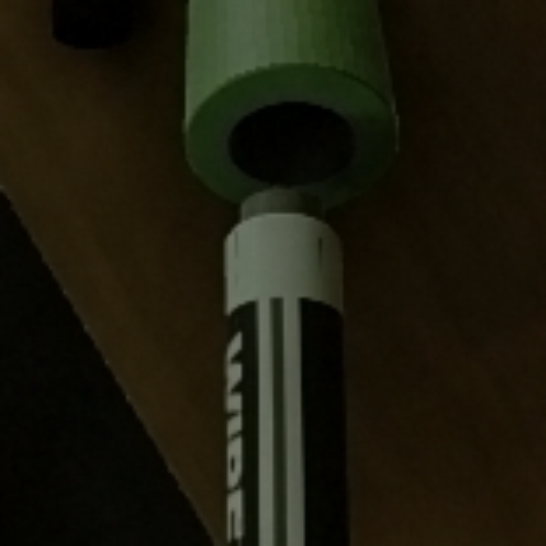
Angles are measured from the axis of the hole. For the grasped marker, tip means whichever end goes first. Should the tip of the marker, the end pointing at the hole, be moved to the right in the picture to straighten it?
No

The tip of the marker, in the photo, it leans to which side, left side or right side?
right

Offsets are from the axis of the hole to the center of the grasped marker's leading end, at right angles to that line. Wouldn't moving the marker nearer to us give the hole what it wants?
Yes

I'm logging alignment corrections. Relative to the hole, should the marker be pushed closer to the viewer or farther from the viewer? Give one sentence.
It should be pushed closer to the viewer.

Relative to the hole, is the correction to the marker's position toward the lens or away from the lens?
Toward the lens

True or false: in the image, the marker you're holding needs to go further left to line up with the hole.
False

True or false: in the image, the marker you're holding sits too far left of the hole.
True

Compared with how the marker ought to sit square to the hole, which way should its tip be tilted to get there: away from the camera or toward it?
Away from the camera

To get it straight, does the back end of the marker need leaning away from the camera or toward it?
Toward the camera
